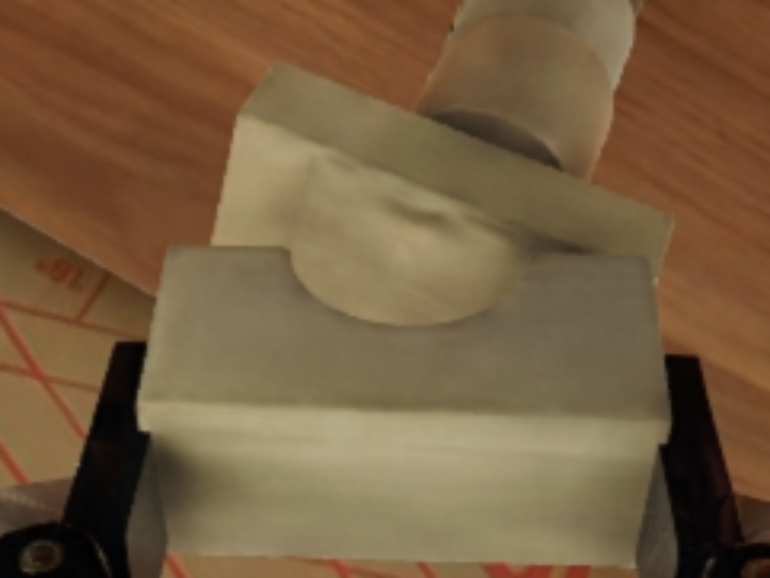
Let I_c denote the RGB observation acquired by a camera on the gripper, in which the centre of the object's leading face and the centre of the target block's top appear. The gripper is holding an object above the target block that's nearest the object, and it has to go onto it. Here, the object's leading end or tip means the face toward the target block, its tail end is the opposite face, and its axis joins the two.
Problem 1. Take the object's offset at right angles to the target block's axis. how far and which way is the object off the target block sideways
1.6 mm right
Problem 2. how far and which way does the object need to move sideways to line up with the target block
1.6 mm left
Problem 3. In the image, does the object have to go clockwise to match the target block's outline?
Yes.
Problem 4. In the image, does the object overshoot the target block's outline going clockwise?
No.
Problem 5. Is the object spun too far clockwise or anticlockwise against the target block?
anticlockwise
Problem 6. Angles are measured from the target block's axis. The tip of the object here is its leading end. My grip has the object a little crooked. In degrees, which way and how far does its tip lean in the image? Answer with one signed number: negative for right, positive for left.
16°
